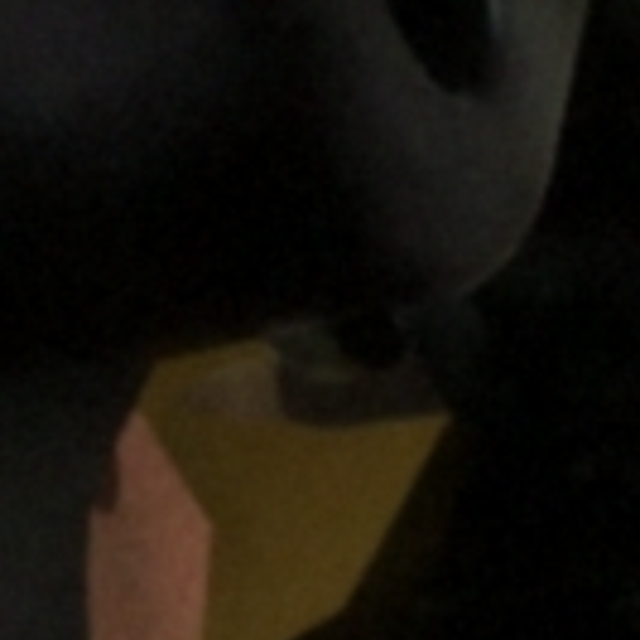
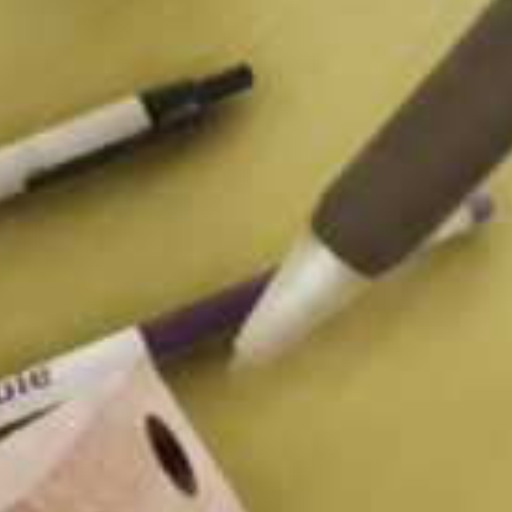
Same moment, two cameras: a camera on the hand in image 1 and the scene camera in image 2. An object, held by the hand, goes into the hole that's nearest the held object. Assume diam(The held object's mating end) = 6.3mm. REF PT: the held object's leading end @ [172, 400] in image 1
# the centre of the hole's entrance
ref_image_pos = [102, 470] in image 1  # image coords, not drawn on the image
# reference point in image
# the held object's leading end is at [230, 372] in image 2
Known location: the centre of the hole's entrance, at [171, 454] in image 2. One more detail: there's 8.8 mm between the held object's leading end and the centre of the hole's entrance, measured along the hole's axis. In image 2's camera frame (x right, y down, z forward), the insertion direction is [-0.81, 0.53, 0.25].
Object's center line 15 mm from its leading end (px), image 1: [276, 385]
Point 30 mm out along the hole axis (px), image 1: [366, 425]
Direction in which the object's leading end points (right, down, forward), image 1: [-0.80, 0.24, 0.55]
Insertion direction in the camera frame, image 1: [-0.97, 0.20, 0.16]
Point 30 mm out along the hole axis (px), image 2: [440, 305]
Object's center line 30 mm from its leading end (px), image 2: [428, 154]
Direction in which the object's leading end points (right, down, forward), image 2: [-0.50, 0.73, 0.46]
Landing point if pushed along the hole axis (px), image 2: [161, 412]
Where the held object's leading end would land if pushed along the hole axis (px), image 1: [97, 413]
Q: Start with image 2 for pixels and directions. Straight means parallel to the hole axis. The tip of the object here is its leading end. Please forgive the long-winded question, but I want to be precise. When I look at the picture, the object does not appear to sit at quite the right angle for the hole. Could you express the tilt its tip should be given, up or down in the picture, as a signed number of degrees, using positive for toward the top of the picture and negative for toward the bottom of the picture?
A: +14.8°
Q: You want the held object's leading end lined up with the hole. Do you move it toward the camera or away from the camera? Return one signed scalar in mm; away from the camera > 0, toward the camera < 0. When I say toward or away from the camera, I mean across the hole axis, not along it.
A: -4.3
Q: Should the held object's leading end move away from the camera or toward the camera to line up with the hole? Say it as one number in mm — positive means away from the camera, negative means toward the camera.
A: -4.3
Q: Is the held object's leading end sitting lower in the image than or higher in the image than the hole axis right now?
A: Higher
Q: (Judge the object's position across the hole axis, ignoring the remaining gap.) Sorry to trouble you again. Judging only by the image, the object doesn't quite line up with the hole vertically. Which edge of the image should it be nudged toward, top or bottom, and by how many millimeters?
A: Bottom, 4.2 mm
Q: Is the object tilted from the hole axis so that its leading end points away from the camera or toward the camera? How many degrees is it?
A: Away, 19.4°
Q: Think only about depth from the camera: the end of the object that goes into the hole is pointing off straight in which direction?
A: Away from the camera
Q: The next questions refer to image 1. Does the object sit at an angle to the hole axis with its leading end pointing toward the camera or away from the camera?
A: Away
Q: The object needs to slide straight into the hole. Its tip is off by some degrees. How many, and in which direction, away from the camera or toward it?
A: 24.2 degrees, away from the camera.
